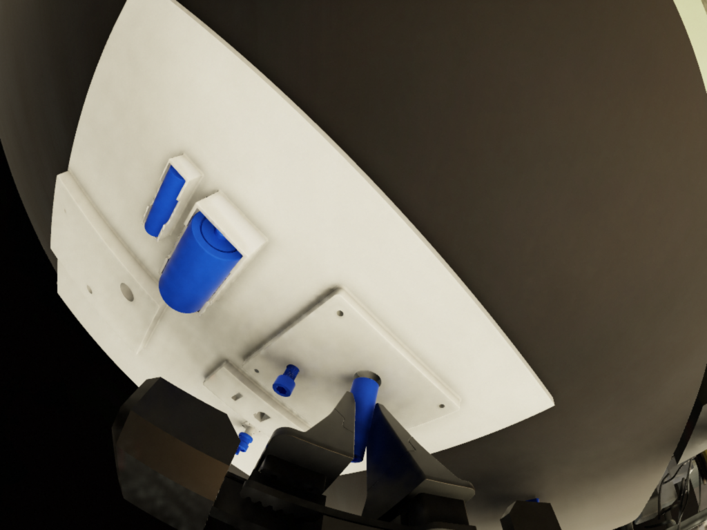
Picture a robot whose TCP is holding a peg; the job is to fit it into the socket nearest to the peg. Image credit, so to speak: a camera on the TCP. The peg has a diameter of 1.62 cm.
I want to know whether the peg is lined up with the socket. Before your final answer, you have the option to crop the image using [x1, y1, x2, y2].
[310, 350, 410, 450]
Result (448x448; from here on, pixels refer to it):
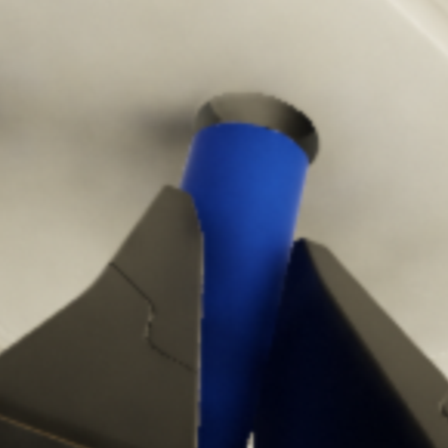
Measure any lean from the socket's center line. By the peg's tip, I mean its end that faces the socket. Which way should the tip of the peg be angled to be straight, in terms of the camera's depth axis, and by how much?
Away from the camera, 8°
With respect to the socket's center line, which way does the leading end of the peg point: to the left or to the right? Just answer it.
Left
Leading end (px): (249, 153)
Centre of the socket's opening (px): (256, 136)
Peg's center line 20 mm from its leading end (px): (219, 280)
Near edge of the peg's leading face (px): (259, 122)
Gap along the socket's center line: 3 mm
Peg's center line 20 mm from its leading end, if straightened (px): (214, 267)
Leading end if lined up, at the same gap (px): (251, 152)
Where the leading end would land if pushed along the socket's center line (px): (254, 137)
